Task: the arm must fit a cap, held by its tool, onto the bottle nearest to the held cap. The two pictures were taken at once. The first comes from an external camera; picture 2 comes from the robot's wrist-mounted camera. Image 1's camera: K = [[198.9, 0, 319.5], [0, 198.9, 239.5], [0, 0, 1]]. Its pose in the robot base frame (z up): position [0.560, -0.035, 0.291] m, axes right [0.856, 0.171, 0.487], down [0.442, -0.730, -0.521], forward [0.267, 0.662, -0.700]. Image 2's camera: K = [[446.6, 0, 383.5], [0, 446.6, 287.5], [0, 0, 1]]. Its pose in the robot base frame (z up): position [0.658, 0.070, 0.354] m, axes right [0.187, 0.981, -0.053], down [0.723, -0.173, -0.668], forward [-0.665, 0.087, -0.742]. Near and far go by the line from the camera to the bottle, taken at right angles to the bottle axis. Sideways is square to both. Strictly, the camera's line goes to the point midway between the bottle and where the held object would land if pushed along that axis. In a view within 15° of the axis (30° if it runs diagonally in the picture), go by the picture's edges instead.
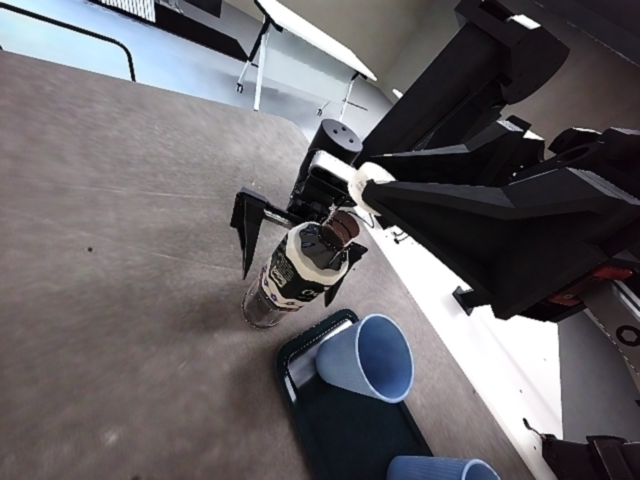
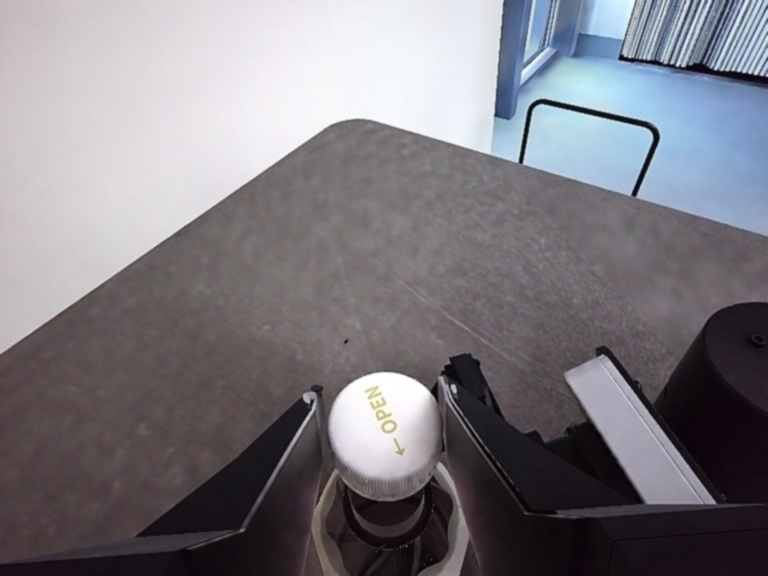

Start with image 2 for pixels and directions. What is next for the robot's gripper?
Shift the cap 2 mm left and 2 mm towards the camera. Then push it straight on.
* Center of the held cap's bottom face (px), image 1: (367, 197)
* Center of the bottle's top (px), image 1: (346, 223)
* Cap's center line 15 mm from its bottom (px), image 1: (383, 179)
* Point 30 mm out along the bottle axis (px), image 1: (374, 194)
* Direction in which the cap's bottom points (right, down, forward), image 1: [-0.48, 0.54, 0.69]
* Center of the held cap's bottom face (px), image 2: (386, 445)
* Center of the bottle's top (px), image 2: (385, 483)
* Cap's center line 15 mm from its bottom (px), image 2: (384, 420)
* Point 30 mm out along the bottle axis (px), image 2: (380, 445)
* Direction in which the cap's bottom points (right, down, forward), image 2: [0.04, 0.68, 0.74]
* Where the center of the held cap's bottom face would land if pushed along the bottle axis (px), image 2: (390, 476)
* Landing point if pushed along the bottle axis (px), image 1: (344, 220)

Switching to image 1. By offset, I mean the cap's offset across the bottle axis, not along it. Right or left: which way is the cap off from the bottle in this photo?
It's off to the left.

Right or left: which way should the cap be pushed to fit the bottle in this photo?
It should be pushed to the right.
